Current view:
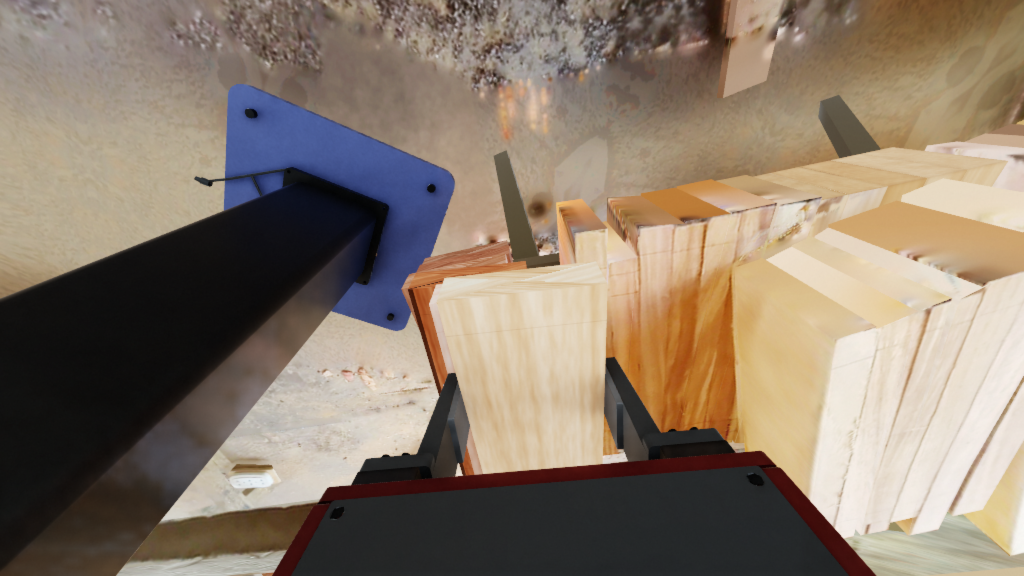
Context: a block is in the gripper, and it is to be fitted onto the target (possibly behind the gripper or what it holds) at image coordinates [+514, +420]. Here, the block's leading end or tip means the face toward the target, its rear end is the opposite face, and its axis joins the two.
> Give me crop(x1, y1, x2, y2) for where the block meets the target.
crop(370, 40, 860, 530)
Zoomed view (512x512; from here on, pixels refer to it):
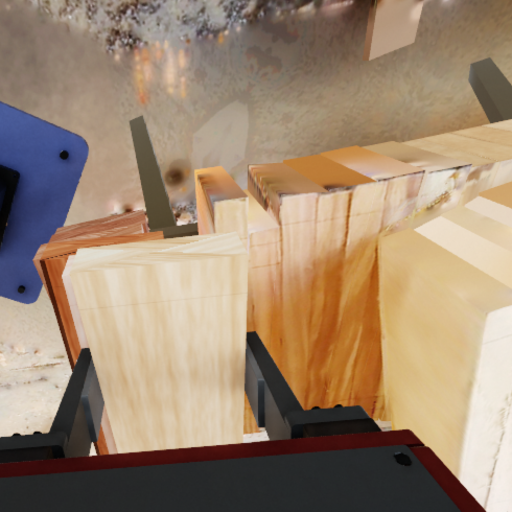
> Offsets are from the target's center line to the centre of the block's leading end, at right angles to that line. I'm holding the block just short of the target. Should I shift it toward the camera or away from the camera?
I should shift it away from the camera.
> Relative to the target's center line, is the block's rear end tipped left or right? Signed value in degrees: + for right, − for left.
-1
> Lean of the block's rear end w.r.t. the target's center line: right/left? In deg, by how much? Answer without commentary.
1° left
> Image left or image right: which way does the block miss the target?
Image right
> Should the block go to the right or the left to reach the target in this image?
The left
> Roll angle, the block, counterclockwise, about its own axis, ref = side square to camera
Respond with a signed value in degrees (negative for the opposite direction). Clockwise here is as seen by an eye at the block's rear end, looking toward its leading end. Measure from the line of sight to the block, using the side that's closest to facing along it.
1
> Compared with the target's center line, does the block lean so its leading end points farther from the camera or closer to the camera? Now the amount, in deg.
1° closer
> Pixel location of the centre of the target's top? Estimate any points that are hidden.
(151, 397)
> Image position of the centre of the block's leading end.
(173, 385)
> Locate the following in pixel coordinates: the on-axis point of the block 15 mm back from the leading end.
(175, 406)
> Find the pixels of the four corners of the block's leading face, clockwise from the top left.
(77, 248), (236, 231), (234, 471), (135, 479)
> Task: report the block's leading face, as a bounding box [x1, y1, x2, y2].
[77, 231, 236, 479]
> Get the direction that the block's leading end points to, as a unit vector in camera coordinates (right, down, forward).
[-0.01, -0.50, 0.87]
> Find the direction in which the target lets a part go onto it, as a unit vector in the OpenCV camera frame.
[-0.03, -0.48, 0.88]
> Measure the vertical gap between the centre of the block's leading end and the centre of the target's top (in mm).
9.2
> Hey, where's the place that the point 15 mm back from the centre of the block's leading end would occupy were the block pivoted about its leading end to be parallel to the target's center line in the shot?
(175, 406)
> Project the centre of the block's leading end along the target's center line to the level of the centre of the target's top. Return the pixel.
(172, 373)
